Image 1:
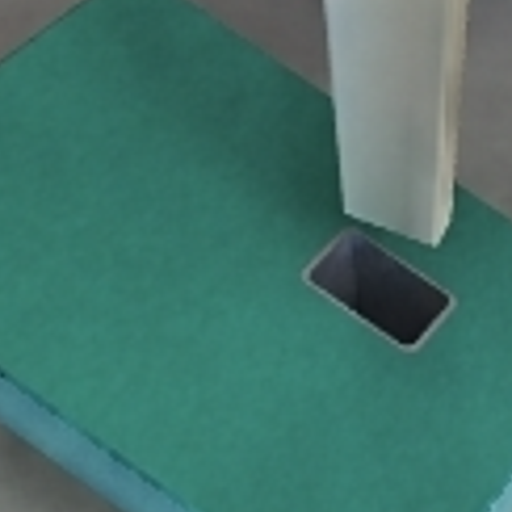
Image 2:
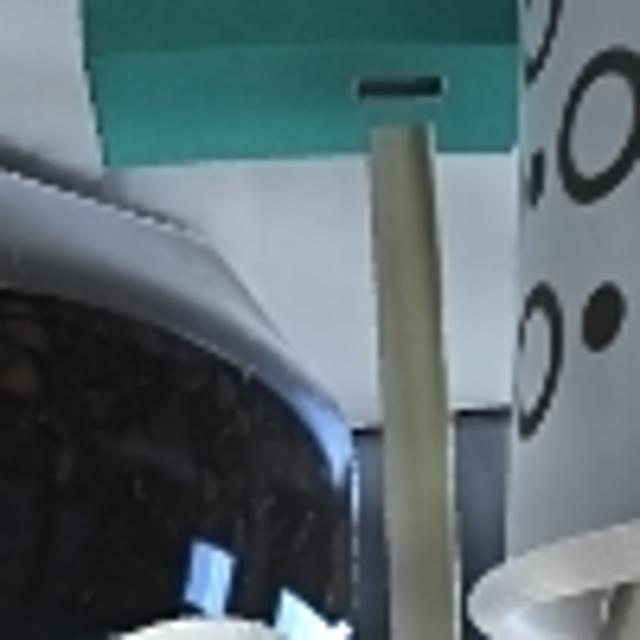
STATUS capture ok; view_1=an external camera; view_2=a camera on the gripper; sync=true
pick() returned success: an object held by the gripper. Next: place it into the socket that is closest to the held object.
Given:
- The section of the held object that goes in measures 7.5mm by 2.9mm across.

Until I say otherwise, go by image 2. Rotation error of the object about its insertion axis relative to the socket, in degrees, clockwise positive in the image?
-15

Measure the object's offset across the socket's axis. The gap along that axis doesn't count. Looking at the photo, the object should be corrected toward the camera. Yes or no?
No
